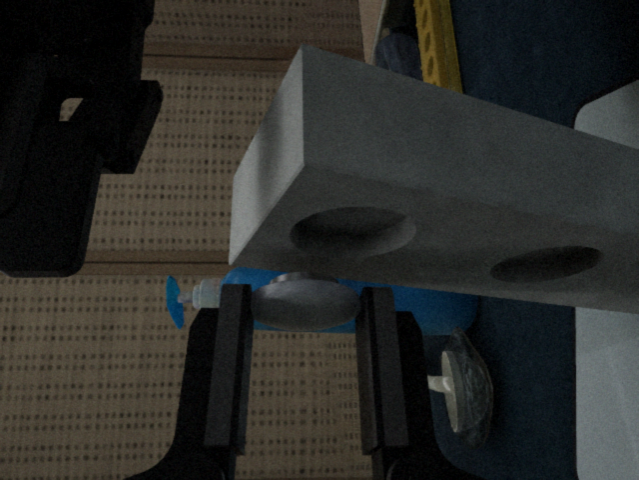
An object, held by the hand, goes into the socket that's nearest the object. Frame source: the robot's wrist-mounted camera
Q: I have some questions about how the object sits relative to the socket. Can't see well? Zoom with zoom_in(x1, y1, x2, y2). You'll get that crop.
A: zoom_in(170, 100, 510, 440)
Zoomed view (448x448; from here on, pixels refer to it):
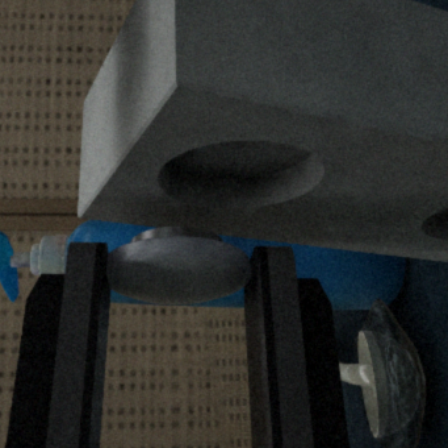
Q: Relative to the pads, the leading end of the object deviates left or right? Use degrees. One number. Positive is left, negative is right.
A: +1
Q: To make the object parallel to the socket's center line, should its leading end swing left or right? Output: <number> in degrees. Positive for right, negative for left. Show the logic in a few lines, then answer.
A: Leading end at [176, 244]
10 mm back along its center line: [177, 291]
If it were straight, that would be at [177, 292]
The difference has a component of 0.1 px left
At about 5.0 px/mm, that's 0.1 / 5.0 = 0.0 mm
Its rear end leans asin(0.0 / 10) = 0° that way
Answer: 0
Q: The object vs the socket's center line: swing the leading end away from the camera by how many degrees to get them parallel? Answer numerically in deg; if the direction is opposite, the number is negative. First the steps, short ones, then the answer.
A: If it were straight, the object would be seen about 72° from end-on
It's seen about 68° from end-on
Its rear end leans 72 - 68 = 4° toward the camera, so its leading end points away from the camera
Answer: -4
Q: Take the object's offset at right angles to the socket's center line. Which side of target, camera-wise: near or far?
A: Far.
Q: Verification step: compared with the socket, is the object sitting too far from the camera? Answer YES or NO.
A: YES
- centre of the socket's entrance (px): [240, 178]
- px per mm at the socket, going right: 5.4
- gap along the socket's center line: 6.7 mm
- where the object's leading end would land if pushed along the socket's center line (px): [176, 214]
